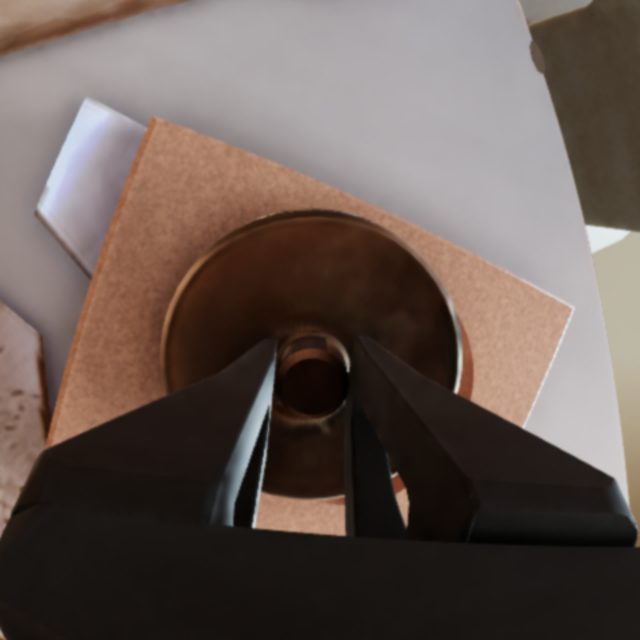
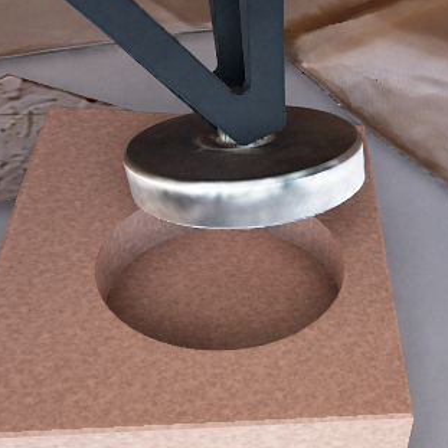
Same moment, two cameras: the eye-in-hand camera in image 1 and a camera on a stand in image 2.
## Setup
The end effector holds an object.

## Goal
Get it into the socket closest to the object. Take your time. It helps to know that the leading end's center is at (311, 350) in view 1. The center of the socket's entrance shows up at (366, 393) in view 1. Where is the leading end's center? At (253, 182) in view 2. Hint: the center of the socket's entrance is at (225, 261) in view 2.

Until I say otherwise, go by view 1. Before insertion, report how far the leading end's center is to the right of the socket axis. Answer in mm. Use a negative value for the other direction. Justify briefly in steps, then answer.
Leading end at (311, 350), socket at (366, 393)
Gap along the axis ≈ 11.5 mm
Pushed straight in, it lands at (299, 340)
Its miss has a component of 67.7 px to the left
Scale that way ≈ 3.53 px/mm
Offset = 67.7 / 3.53 = 19.2 mm
Answer: -19.2

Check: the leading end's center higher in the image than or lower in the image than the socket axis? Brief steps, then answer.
Leading end at (311, 350), socket at (366, 393)
Gap along the axis ≈ 11.5 mm
Pushed straight in, it lands at (299, 340)
Its miss has a component of 59.7 px toward the top of the picture
Scale that way ≈ 3.56 px/mm
Offset = 59.7 / 3.56 = 16.8 mm
Answer: higher

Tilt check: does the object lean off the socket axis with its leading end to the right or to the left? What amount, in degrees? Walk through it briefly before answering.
Leading end at (311, 350)
20 mm back along its center line: (312, 375)
If it were straight, that would be at (337, 372)
The difference has a component of 24.9 px to the left
At about 4.51 px/mm, that's 24.9 / 4.51 = 5.5 mm
Its rear end leans asin(5.5 / 20) = 16° that way, so its leading end points to the right
Answer: right, 16 degrees
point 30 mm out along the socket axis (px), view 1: (412, 431)
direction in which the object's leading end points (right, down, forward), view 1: [-0.05, -0.35, 0.93]
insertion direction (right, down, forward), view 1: [-0.32, -0.32, 0.89]
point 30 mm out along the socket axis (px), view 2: (219, 178)
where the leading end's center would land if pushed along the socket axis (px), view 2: (254, 211)

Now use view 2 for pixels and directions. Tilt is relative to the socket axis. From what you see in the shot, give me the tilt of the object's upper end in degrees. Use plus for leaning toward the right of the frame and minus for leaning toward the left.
-6°

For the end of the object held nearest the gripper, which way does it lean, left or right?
left
